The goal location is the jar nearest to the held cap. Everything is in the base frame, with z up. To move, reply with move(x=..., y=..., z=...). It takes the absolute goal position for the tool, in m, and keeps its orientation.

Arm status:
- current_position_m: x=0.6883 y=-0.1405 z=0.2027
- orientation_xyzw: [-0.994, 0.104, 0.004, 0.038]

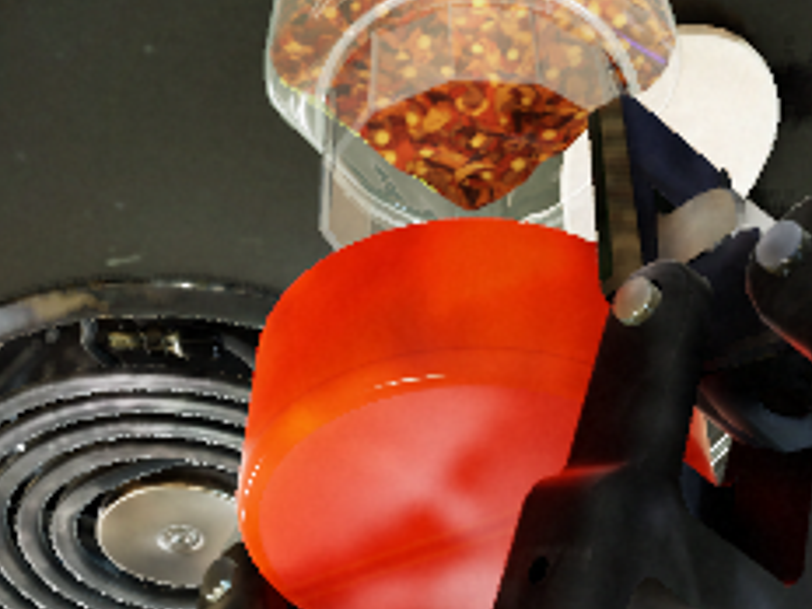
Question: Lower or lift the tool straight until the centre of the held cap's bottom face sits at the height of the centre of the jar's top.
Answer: move(x=0.6883, y=-0.1405, z=0.1698)
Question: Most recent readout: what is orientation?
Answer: [-0.994, 0.104, 0.004, 0.038]
